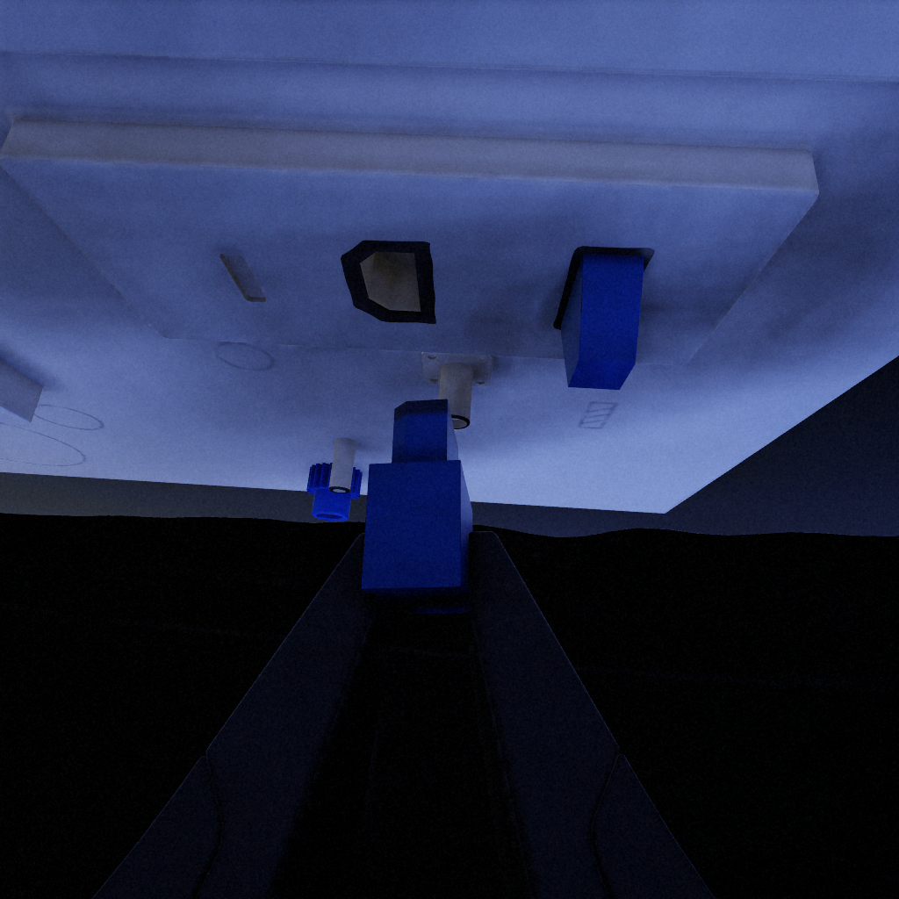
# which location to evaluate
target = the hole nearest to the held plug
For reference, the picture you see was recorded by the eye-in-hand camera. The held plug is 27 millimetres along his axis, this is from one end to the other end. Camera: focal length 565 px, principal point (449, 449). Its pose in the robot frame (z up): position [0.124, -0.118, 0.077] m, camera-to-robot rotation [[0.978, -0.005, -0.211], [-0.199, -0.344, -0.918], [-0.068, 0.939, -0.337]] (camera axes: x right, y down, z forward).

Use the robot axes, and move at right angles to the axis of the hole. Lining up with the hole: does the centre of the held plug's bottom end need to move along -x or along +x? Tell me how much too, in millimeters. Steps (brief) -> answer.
Move right ≈ -8.3 mm, along [0.95, -0.32, 0.00]
Move farther from the camera ≈ 6.2 mm, along [-0.32, -0.95, 0.00]
x: -8.3 × 0.95 + 6.2 × -0.32 = -9.9 mm
Final answer: -x, 9.9 mm
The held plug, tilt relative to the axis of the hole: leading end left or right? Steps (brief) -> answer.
Leading end at (427, 426)
20 mm back along its center line: (425, 554)
If it were straight, that would be at (416, 556)
The difference has a component of 8.0 px right
At about 7.07 px/mm, that's 8.0 / 7.07 = 1.1 mm
Its rear end leans asin(1.1 / 20) = 3° that way, so its leading end points left
Final answer: Left
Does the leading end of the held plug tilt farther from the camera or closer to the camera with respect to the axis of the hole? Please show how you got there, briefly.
If it were straight, the held plug would be seen about 68° from end-on
It's seen about 63° from end-on
Its rear end leans 68 - 63 = 5° closer to the camera, so its leading end points farther from the camera
Final answer: Farther
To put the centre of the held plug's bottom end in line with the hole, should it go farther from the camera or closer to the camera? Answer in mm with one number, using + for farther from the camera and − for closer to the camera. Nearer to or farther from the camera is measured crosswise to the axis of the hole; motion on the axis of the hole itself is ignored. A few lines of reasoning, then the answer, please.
Leading end at (427, 426), hole at (392, 285)
Gap along the axis ≈ 29.2 mm
Pushed straight in, it lands at (441, 269)
Its miss has a component of 21.5 px closer to the camera
Scale that way ≈ 3.49 px/mm
Offset = 21.5 / 3.49 = 6.2 mm
Final answer: 6.2
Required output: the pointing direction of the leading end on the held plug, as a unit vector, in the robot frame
[-0.08, -0.07, -0.99]
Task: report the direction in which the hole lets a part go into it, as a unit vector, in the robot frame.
[0.00, 0.00, -1.00]
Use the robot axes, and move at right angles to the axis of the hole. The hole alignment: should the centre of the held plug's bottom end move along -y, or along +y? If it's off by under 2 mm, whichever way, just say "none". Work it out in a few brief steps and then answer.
Move right ≈ -8.3 mm, along [0.95, -0.32, 0.00]
Move farther from the camera ≈ 6.2 mm, along [-0.32, -0.95, 0.00]
y: -8.3 × -0.32 + 6.2 × -0.95 = -3.2 mm
Final answer: -y
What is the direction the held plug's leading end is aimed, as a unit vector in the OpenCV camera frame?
[0.00, -0.91, 0.42]
